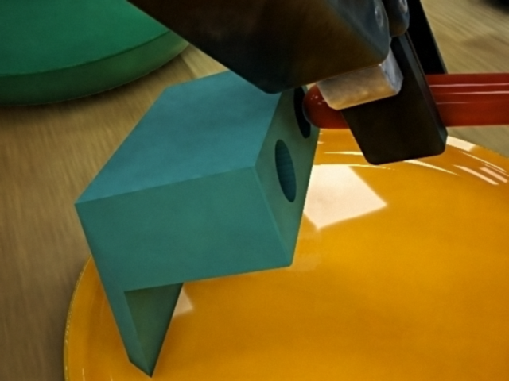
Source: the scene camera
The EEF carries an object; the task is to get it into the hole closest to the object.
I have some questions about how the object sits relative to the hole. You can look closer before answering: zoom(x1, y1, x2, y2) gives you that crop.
zoom(209, 0, 509, 300)
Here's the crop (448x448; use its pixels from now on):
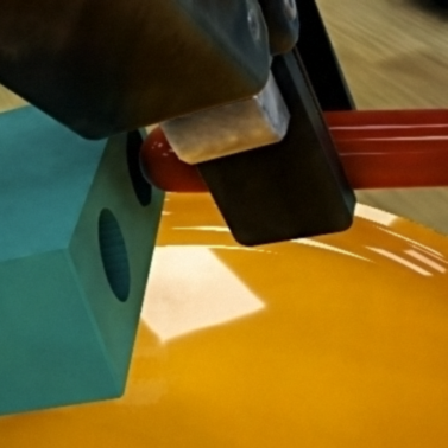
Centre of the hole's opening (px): (139, 166)
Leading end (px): (142, 156)
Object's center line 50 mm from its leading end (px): (417, 147)
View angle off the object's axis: 72°
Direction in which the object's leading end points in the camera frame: [-0.92, -0.02, 0.38]
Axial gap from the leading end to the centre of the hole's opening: 0 mm
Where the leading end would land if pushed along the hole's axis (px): (140, 156)
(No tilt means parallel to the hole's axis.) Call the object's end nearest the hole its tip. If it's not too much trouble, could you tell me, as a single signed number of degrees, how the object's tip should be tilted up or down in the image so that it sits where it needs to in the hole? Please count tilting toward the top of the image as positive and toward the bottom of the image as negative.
-11°
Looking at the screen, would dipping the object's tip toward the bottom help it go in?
Yes
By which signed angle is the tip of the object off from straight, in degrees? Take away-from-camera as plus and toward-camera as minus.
+5°
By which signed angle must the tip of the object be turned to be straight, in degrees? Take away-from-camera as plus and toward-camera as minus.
-5°
